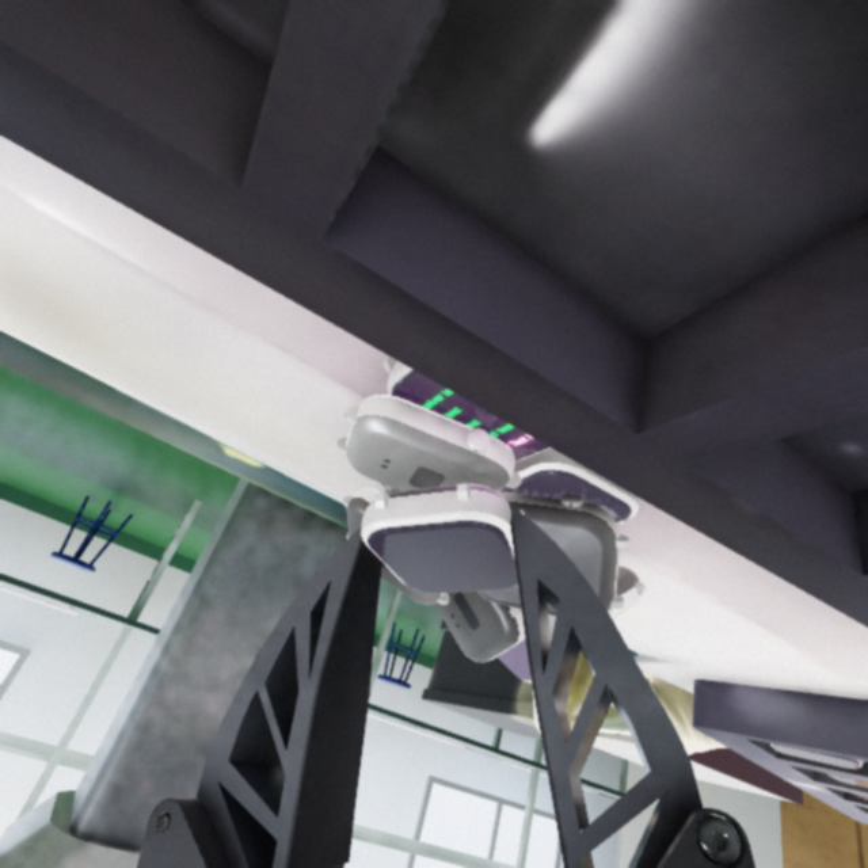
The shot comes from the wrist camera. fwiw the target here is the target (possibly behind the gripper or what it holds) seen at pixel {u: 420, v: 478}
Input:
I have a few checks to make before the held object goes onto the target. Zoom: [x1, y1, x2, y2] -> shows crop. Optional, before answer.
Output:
[260, 330, 630, 700]
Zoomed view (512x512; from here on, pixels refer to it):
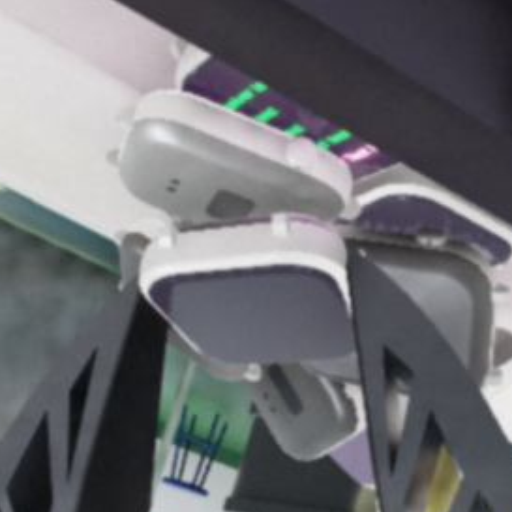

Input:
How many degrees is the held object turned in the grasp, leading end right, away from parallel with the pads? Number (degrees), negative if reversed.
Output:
1

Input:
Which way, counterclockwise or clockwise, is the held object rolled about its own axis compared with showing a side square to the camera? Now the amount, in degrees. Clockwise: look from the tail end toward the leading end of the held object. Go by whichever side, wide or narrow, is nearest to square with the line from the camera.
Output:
counterclockwise, 17°

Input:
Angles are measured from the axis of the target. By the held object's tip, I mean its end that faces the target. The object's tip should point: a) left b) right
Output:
b

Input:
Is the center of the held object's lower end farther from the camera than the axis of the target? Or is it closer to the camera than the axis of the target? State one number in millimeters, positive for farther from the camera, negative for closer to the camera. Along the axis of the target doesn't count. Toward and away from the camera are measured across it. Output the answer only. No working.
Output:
0.4

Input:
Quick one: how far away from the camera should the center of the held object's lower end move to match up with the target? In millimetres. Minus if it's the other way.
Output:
-0.4

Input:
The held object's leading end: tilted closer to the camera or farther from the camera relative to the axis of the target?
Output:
farther

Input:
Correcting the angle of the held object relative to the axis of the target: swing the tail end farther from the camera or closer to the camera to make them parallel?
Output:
farther
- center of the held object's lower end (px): (262, 266)
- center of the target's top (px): (221, 205)
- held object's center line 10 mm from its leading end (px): (261, 315)
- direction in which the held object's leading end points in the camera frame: [0.05, -0.81, 0.59]
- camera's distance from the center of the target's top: 14.7 cm
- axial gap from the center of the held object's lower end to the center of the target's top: 9.3 mm
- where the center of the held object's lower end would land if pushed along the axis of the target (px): (275, 223)
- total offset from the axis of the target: 11.2 mm
